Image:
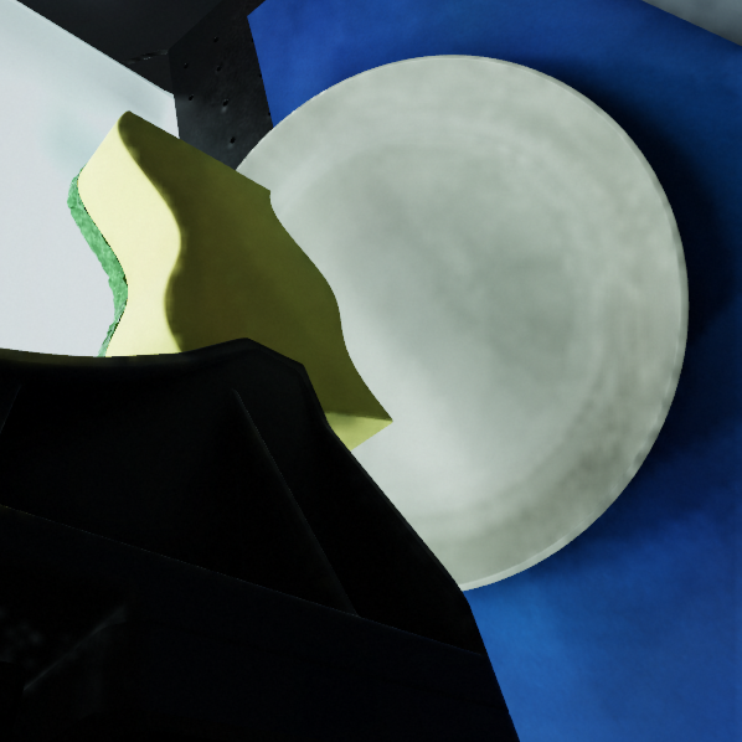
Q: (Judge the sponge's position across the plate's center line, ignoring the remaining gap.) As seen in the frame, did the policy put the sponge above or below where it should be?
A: Below

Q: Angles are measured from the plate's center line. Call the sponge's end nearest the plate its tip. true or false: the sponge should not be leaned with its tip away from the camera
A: false
